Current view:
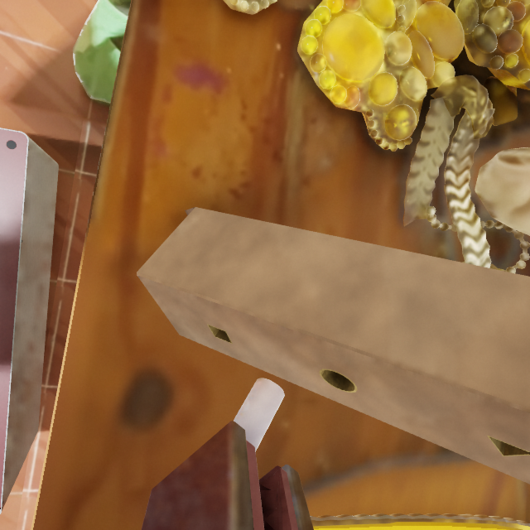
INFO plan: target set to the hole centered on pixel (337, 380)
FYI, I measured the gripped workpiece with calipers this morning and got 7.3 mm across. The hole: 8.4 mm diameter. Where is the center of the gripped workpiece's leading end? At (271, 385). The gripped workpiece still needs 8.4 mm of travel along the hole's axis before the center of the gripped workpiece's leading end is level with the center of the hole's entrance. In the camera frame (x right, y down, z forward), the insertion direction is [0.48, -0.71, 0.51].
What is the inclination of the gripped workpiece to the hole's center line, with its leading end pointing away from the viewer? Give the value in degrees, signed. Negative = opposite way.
0
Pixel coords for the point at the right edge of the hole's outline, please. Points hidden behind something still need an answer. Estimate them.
(354, 390)
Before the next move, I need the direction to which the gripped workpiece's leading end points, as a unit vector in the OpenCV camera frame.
[0.49, -0.71, 0.51]
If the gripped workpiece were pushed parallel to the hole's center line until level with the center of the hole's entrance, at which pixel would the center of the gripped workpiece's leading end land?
(288, 355)
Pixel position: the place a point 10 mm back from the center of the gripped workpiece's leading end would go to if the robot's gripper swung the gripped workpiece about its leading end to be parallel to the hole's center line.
(249, 425)
